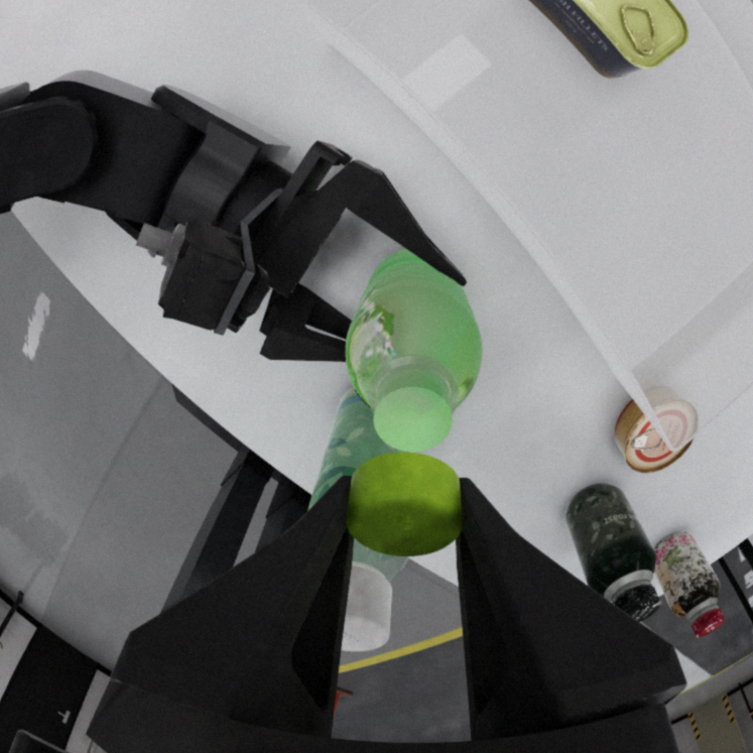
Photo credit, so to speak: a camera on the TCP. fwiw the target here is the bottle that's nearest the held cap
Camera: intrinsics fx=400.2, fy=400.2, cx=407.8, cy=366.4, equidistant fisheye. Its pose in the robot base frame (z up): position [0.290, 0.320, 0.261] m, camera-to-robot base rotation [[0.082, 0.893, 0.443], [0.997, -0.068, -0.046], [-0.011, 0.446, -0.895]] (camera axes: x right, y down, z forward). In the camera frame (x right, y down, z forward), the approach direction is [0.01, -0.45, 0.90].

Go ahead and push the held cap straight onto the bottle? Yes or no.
No. Tilt the held cap's back end 7.9° closer to the camera, pivoting on its leading end. Move the held cap 2.0 mm right and 4.3 mm closer to the camera. Then guide it straight on.
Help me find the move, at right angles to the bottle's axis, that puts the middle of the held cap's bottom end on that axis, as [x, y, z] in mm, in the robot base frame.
[-4.1, 2.3, 0.0]
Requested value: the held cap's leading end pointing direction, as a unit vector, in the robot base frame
[-0.14, 0.03, -0.99]
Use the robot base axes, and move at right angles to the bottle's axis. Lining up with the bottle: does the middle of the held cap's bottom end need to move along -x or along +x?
-x
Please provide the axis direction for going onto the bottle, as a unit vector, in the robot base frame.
[0.00, 0.00, -1.00]
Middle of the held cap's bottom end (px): [405, 489]
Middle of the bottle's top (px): [413, 421]
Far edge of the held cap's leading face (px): [405, 519]
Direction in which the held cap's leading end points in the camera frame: [0.03, -0.56, 0.83]
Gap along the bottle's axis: 27.2 mm
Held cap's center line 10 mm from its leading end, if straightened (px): [404, 516]
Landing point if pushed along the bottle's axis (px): [406, 432]
